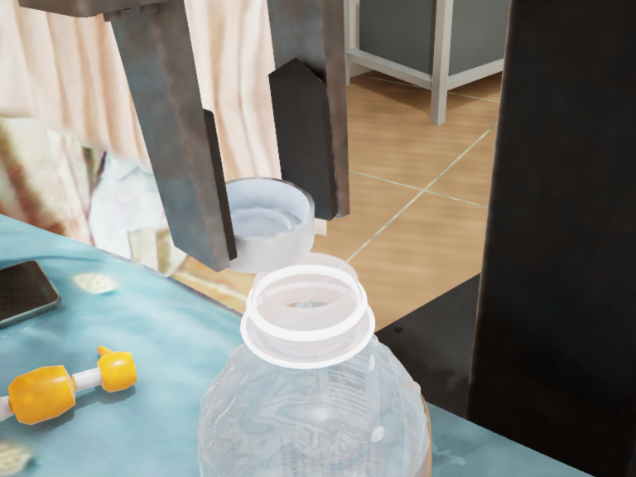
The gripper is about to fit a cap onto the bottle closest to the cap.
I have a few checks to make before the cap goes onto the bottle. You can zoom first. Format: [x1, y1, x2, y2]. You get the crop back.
[60, 40, 400, 380]
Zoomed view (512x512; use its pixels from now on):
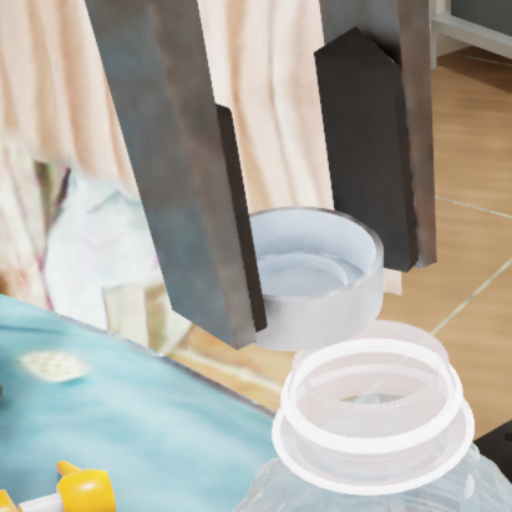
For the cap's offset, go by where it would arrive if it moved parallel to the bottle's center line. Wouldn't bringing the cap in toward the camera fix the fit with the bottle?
Yes
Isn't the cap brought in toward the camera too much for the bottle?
No
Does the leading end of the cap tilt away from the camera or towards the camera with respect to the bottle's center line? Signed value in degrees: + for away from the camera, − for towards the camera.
3
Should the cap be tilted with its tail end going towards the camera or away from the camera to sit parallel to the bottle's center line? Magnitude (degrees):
away, 3°
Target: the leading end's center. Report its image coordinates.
(296, 301)
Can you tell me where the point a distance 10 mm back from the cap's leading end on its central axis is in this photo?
(295, 259)
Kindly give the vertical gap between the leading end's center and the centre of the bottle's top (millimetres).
5 mm
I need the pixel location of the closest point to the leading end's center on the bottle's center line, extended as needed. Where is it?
(369, 340)
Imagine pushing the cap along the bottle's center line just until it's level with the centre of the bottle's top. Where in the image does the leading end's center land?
(298, 323)
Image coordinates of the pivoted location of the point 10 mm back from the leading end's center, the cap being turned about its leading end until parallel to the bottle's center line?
(293, 258)
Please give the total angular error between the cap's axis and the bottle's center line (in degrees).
4°
